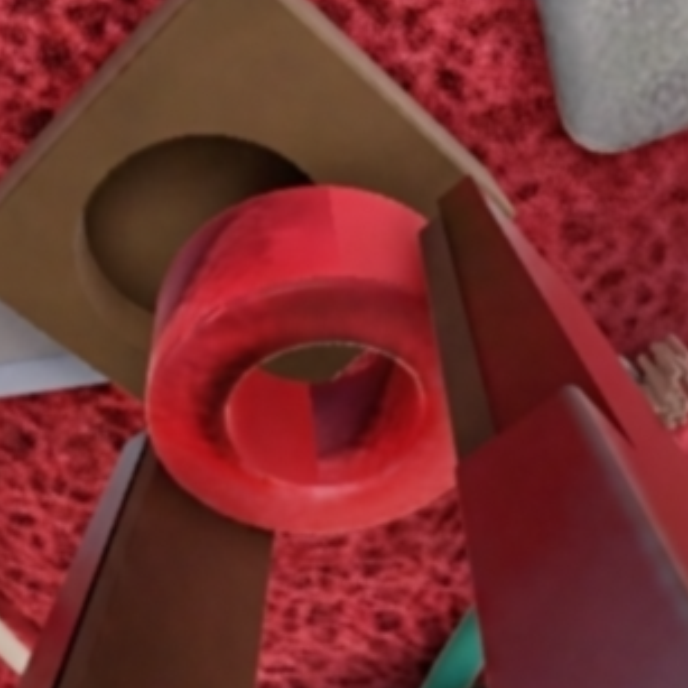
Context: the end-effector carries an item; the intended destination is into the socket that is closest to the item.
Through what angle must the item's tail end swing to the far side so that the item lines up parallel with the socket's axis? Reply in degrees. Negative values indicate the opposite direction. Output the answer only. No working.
-4
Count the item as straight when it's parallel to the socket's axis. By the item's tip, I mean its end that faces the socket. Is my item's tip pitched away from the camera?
No.
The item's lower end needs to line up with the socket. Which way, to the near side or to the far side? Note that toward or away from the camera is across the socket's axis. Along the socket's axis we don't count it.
far side
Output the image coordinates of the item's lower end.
(314, 318)
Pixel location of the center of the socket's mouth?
(207, 257)
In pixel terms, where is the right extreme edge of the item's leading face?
(469, 304)
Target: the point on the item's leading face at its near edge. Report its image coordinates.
(305, 182)
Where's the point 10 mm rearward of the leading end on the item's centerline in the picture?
(322, 384)
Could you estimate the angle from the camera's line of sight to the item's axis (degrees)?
37
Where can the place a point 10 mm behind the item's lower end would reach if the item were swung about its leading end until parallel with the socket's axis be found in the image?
(327, 378)
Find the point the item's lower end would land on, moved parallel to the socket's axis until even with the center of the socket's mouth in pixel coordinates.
(296, 226)
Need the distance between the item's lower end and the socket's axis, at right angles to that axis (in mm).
11.3
